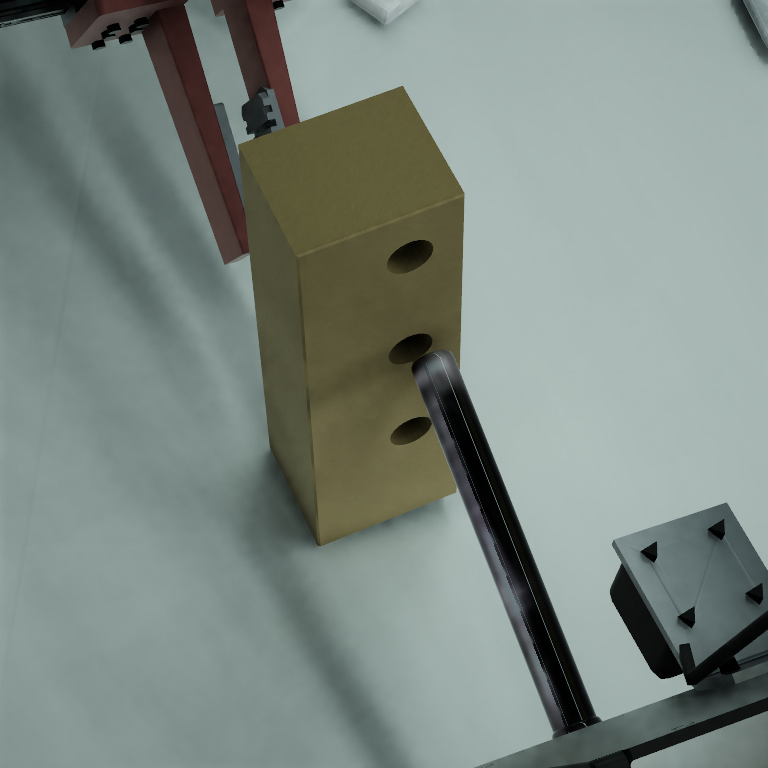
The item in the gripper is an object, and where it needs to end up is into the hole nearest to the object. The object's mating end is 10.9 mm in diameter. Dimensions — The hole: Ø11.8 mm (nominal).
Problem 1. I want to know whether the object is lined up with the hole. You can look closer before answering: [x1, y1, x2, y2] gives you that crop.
[340, 280, 530, 470]
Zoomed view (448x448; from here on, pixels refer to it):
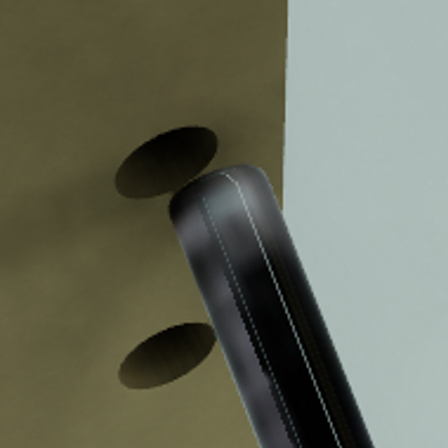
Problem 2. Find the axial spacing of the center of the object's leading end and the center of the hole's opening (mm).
3.7
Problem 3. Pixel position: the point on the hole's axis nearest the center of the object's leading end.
(181, 190)
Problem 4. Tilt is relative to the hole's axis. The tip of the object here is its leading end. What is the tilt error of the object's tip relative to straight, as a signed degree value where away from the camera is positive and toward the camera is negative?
-16°
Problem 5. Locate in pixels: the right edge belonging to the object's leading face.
(259, 160)
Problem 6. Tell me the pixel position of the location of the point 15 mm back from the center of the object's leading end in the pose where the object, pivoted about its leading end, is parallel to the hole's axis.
(272, 292)
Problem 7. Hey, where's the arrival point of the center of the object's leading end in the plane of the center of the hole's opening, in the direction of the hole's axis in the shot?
(197, 152)
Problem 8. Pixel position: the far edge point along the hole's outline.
(179, 187)
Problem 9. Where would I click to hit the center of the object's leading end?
(211, 179)
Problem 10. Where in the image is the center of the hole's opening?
(166, 162)
